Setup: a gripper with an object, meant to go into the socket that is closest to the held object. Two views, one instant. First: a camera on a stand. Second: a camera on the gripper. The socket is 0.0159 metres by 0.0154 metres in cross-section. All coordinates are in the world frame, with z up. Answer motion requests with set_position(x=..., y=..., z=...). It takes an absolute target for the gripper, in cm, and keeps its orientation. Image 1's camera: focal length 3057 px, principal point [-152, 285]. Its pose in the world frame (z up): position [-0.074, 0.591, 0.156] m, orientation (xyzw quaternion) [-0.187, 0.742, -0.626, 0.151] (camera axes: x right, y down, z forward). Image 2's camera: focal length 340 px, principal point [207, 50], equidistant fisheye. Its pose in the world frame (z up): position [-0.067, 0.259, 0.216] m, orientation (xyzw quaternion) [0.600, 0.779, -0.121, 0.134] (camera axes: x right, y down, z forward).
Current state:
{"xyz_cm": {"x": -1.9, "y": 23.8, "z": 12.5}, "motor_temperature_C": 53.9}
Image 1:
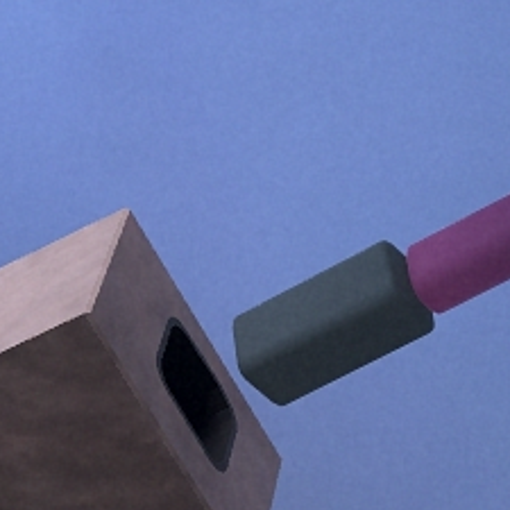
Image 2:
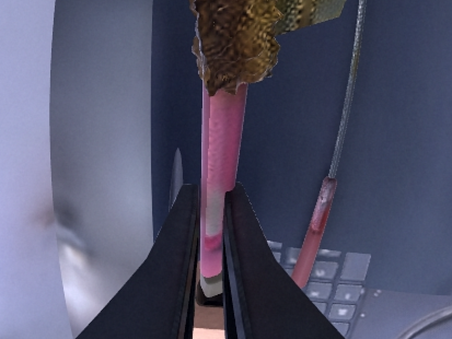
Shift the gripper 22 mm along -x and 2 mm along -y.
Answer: set_position(x=-4.1, y=23.6, z=12.5)
